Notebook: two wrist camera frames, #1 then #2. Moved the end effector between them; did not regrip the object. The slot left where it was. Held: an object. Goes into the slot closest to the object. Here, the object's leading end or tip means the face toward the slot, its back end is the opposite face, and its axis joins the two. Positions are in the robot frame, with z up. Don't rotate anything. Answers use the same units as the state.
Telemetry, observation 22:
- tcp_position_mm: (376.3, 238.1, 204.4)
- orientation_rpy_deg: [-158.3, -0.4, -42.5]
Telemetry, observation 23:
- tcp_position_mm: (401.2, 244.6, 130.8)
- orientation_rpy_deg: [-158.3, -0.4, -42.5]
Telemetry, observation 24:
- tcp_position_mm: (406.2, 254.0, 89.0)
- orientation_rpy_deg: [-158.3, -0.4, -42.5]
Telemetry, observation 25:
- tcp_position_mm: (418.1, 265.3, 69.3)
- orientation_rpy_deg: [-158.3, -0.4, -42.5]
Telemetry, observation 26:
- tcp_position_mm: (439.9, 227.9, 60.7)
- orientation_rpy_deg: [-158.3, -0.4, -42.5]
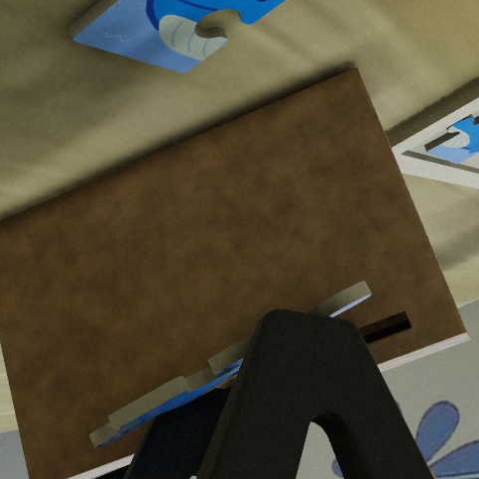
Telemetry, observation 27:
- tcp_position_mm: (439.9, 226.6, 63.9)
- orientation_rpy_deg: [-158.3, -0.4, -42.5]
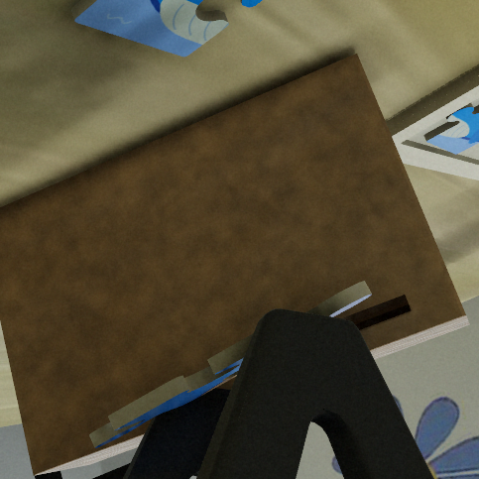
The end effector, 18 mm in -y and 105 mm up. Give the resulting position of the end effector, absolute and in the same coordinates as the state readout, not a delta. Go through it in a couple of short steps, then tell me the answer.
Now at (439.9, 226.6, 63.9)
Move by (0.0, -18.0, 105.0)
x: 439.9 + 0.0 = 439.9
y: 226.6 - 18.0 = 208.6
z: 63.9 + 105.0 = 168.9
Answer: (439.9, 208.6, 168.9)
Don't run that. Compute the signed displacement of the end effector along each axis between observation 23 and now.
(38.7, -18.0, -66.9)
